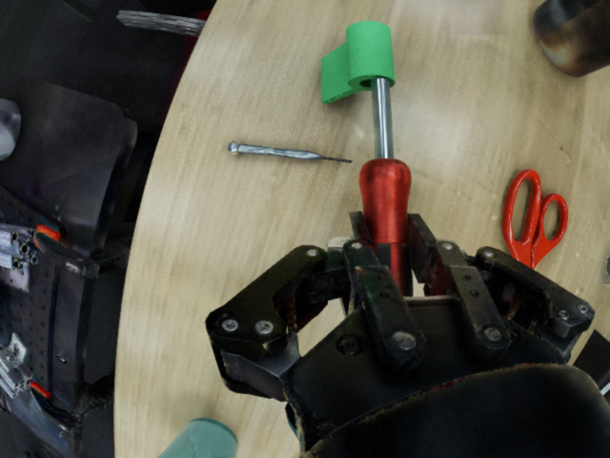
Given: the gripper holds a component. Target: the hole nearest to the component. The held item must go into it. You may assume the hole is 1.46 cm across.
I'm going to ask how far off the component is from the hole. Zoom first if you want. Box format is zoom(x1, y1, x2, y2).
zoom(310, 60, 410, 160)
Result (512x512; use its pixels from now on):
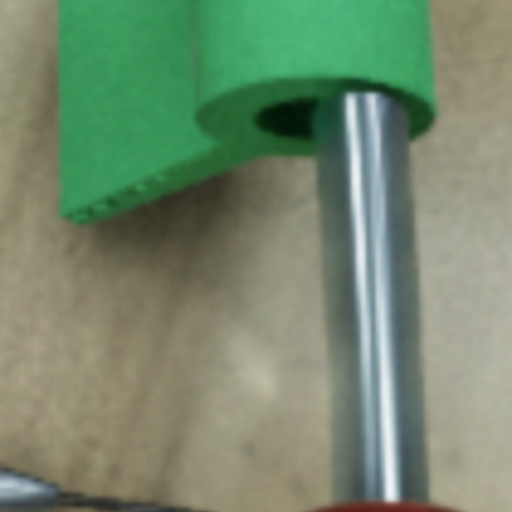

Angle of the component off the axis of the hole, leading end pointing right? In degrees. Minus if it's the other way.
-1

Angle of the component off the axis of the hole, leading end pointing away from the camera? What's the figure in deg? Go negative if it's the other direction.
+7

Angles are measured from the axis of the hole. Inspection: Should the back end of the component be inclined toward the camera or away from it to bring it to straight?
The back end should be inclined 7° away from the camera.

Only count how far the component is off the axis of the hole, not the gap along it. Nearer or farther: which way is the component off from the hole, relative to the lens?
Nearer

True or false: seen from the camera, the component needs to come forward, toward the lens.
False

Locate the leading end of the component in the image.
[359, 112]

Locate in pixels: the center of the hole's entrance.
[315, 119]

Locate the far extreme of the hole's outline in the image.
[317, 140]

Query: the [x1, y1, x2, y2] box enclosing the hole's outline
[254, 98, 377, 140]

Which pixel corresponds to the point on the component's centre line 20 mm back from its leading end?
[371, 270]

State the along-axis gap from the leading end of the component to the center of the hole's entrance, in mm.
2

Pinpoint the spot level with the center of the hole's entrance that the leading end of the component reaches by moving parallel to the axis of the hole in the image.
[358, 99]

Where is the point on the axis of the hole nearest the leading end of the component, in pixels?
[316, 132]
